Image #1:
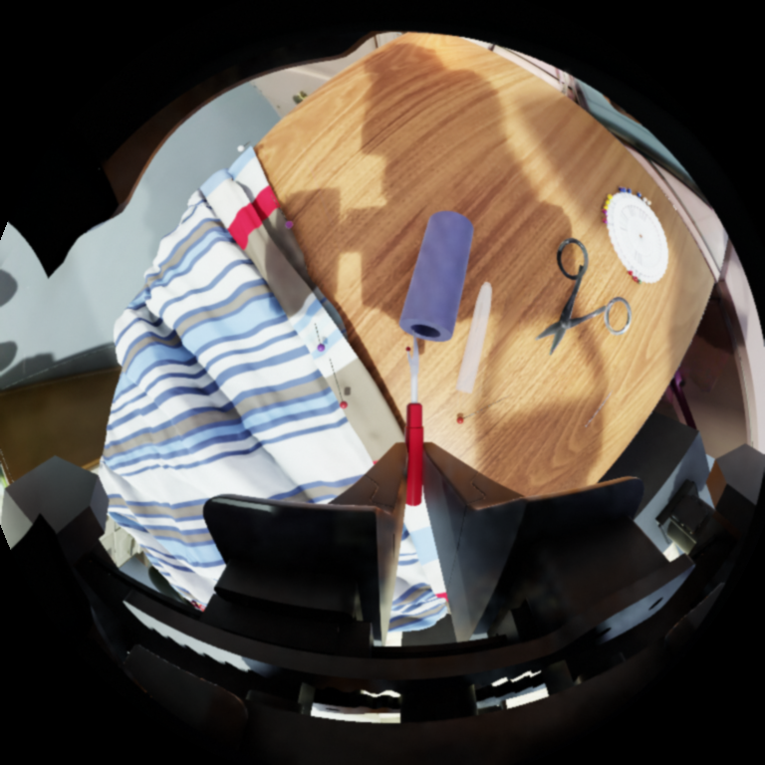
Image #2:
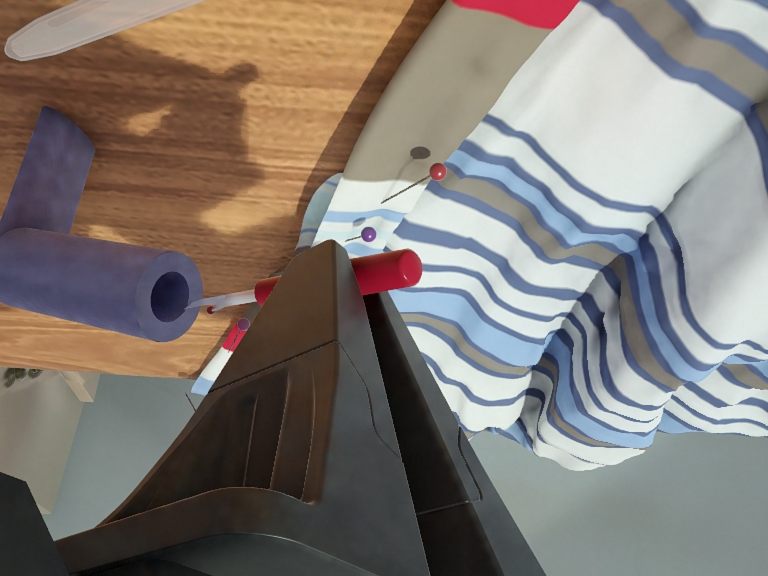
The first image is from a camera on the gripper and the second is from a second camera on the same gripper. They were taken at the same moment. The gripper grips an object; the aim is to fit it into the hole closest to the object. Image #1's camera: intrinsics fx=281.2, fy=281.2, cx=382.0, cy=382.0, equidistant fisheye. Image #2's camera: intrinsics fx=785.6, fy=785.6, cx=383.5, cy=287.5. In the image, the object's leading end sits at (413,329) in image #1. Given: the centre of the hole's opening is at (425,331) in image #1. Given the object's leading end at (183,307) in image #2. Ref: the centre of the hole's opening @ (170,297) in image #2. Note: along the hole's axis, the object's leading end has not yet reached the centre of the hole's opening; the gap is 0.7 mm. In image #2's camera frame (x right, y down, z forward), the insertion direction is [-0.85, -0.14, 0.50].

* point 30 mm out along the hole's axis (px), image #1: (404,407)
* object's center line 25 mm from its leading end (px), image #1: (414,395)
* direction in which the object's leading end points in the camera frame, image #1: [-0.01, -1.00, 0.01]
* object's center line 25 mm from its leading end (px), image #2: (253,294)
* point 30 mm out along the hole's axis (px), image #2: (274,317)
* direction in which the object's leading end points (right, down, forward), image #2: [-0.75, 0.12, 0.65]
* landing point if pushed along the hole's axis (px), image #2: (181,307)
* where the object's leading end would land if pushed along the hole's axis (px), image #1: (414,327)

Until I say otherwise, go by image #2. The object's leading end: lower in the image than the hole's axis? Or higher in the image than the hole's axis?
lower

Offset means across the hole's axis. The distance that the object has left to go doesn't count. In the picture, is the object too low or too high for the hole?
It's too low in the picture.

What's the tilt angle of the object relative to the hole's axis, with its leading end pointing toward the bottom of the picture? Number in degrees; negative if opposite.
13

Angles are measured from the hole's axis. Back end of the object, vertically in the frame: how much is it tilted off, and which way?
13°, up

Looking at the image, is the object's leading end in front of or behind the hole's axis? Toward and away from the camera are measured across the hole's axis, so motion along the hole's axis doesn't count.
behind

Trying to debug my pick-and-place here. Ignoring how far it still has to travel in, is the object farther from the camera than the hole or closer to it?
Farther

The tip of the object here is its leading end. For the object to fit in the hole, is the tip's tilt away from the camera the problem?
Yes

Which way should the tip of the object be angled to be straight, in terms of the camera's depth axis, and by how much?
Toward the camera, 13°

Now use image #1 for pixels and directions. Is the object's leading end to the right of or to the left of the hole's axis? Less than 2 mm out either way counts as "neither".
left

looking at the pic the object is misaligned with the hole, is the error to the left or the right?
to the left

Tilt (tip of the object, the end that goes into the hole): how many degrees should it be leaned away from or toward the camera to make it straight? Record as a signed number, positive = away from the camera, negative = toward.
9°

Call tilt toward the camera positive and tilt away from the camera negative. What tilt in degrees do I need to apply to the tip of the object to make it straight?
-9°

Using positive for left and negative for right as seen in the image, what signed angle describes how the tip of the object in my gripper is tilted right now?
16°

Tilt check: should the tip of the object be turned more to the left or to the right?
right
